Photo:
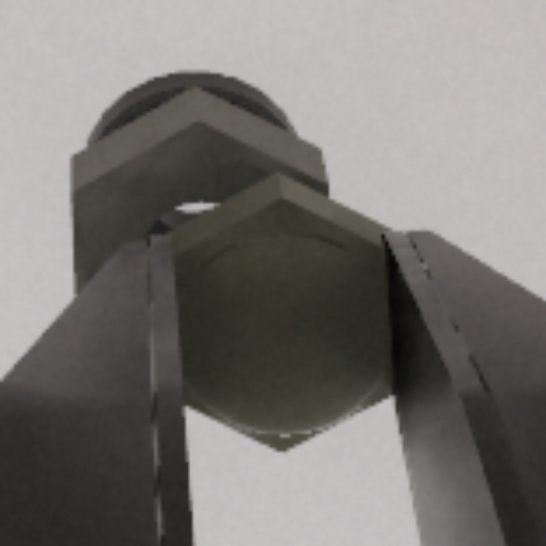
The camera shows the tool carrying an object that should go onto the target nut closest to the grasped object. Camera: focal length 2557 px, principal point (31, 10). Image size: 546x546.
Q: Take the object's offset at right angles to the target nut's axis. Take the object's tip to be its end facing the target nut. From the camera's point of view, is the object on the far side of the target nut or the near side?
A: The far side
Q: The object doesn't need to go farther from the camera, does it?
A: No, it doesn't.
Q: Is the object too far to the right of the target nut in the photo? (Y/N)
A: Y
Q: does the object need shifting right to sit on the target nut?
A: no
